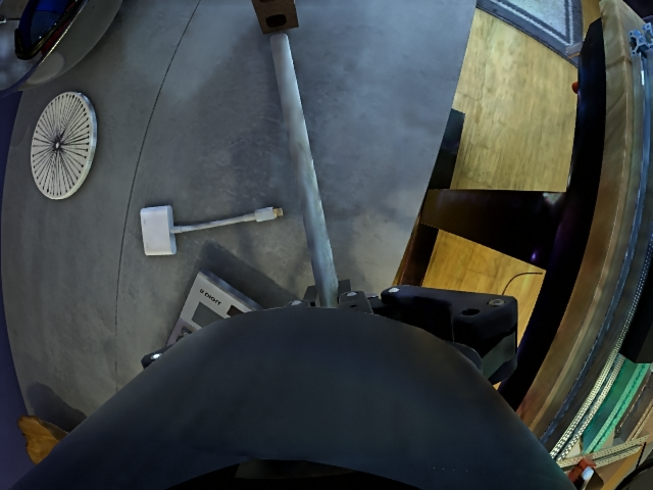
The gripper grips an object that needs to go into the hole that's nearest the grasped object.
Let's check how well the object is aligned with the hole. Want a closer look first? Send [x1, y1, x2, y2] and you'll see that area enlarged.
[210, 0, 320, 110]
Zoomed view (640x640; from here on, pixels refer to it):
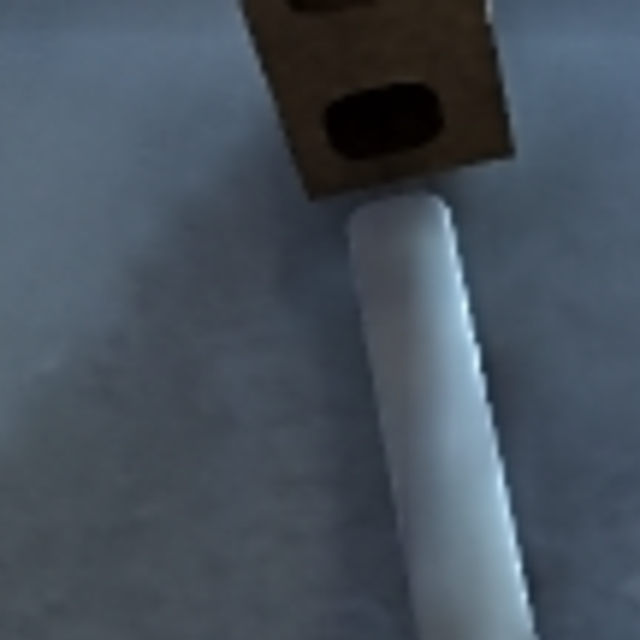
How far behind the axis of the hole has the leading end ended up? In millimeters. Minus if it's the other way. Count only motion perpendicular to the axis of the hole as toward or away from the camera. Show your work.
Leading end at (396, 214), hole at (383, 122)
Gap along the axis ≈ 10.2 mm
Pushed straight in, it lands at (385, 153)
Its miss has a component of 31.7 px away from the viewer
Scale that way ≈ 5.95 px/mm
Offset = 31.7 / 5.95 = 5.3 mm
=> 5.3
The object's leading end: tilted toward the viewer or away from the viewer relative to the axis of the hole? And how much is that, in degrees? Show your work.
Leading end at (396, 214)
50 mm back along its center line: (472, 602)
If it were straight, that would be at (463, 580)
The difference has a component of 26.0 px away from the viewer
At about 5.01 px/mm, that's 26.0 / 5.01 = 5.2 mm
Its tail end leans asin(5.2 / 50) = 6° that way, so its leading end points toward the viewer
=> toward, 6°
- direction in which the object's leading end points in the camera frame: [-0.20, -0.98, -0.06]
